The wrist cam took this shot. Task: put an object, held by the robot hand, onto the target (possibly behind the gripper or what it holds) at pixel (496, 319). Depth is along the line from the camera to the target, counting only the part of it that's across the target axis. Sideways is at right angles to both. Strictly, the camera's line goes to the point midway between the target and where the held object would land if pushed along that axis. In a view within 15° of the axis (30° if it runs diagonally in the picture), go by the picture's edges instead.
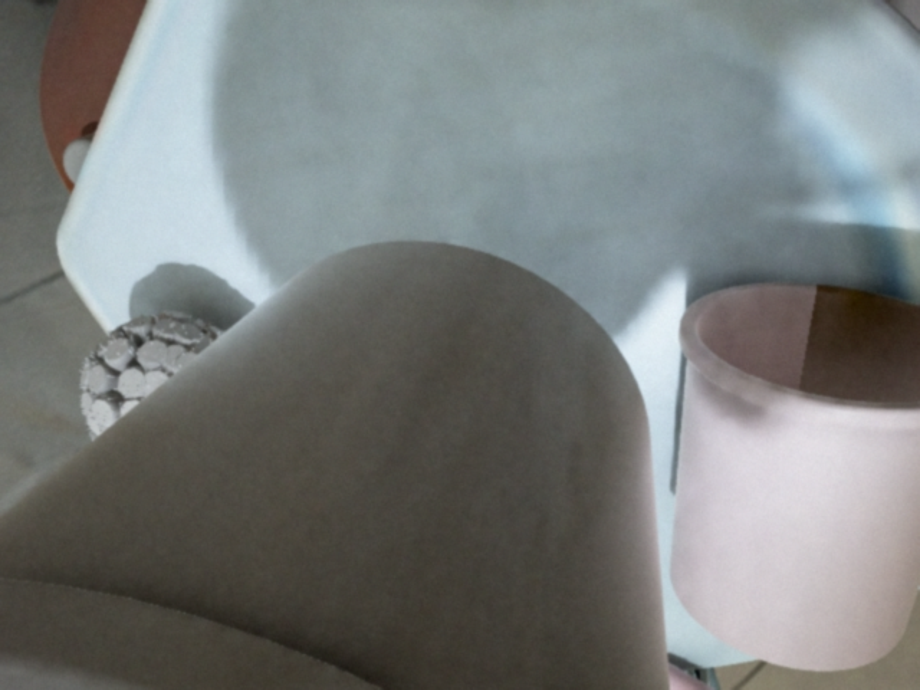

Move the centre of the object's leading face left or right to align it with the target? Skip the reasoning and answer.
left
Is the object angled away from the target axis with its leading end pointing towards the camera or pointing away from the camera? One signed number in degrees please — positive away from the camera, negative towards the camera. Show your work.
Leading end at (437, 431)
50 mm back along its center line: (392, 535)
If it were straight, that would be at (389, 514)
The difference has a component of 17.7 px away from the camera
At about 2.87 px/mm, that's 17.7 / 2.87 = 6.2 mm
Its rear end leans asin(6.2 / 50) = 7° that way, so its leading end points towards the camera
So: -7
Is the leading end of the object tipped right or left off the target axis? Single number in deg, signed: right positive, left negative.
-4
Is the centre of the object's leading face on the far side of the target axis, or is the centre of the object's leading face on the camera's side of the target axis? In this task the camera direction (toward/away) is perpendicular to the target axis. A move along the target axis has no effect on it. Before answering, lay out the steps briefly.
Leading end at (437, 431), target at (496, 319)
Gap along the axis ≈ 119.8 mm
Pushed straight on, it lands at (509, 307)
Its miss has a component of 17.3 px towards the camera
Scale that way ≈ 2.05 px/mm
Offset = 17.3 / 2.05 = 8.4 mm
So: camera's side
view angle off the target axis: 24°
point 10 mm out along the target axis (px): (491, 327)
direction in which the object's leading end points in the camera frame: [0.23, -0.51, 0.83]
